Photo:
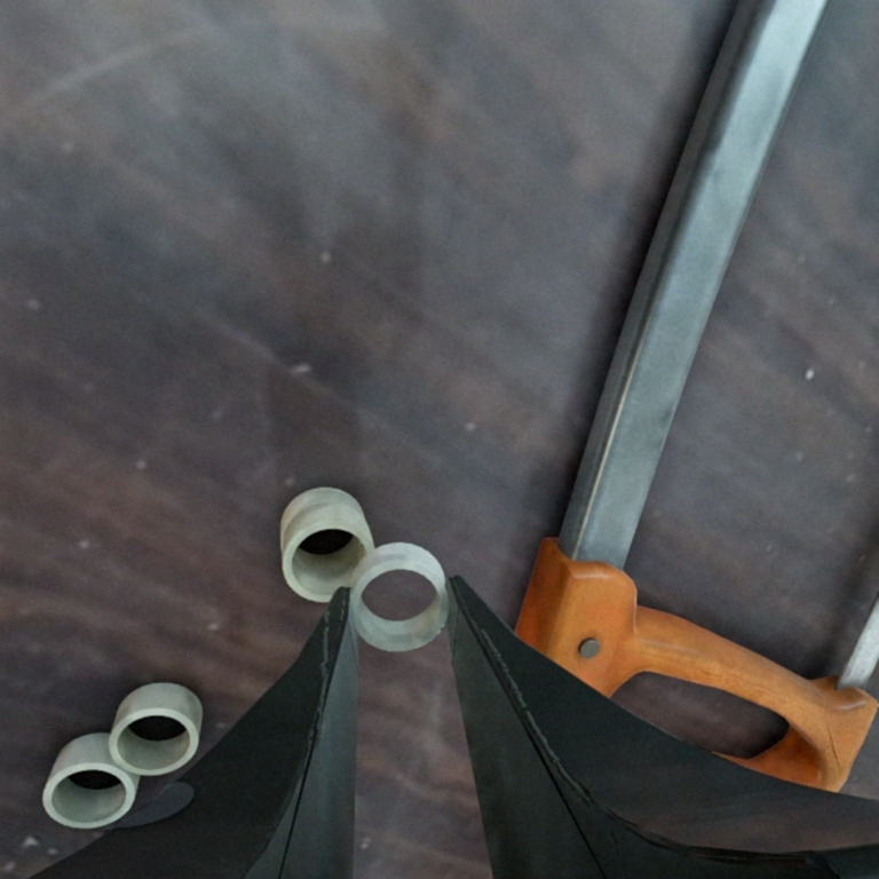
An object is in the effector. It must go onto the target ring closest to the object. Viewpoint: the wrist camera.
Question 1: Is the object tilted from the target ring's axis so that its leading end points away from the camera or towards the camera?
away
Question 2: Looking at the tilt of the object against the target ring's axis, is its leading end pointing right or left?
right
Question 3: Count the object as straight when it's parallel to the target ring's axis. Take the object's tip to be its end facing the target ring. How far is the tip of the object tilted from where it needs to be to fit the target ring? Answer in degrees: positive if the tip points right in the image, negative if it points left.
+7°
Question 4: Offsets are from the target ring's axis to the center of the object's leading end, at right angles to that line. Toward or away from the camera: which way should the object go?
Toward the camera
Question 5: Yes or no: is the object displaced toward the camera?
No
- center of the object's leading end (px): [398, 586]
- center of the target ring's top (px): [330, 562]
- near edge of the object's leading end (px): [388, 543]
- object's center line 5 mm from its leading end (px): [398, 596]
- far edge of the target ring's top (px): [340, 601]
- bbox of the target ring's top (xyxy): [282, 520, 375, 603]
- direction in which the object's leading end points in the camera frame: [-0.10, -0.23, 0.97]
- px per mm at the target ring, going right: 4.5
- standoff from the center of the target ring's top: 7.3 mm
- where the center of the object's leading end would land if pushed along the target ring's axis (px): [392, 569]
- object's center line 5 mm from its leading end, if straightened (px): [402, 598]
